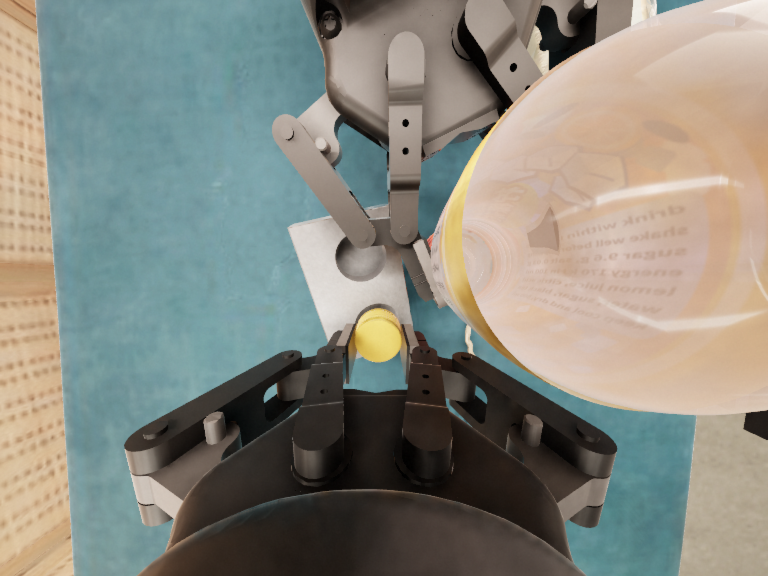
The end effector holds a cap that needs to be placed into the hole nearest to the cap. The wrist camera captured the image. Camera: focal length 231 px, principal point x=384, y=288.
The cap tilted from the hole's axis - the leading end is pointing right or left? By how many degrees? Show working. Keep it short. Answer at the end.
Leading end at x=378, y=329
20 mm back along its center line: x=378, y=340
If it were straight, that would be at x=384, y=345
The difference has a component of 4.1 px left
At about 1.62 px/mm, that's 4.1 / 1.62 = 2.5 mm
Its tail end leans asin(2.5 / 20) = 7° that way, so its leading end points right
=> Right, 7 degrees
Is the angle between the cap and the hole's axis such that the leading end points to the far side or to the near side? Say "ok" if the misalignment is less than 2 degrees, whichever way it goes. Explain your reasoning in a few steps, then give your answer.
If it were straight, the cap would be seen about 33° from end-on
It's seen about 20° from end-on
Its tail end leans 33 - 20 = 13° to the near side, so its leading end points to the far side
=> Far side
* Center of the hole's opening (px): x=377, y=324
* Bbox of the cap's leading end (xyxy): [357, 308, 400, 349]
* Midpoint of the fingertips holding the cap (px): x=378, y=341
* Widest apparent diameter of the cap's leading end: 43 px
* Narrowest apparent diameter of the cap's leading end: 41 px
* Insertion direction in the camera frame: [-0.21, -0.35, 0.91]
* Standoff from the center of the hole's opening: 7.7 mm
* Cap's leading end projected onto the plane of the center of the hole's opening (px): x=376, y=324
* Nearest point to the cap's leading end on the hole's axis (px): x=379, y=329
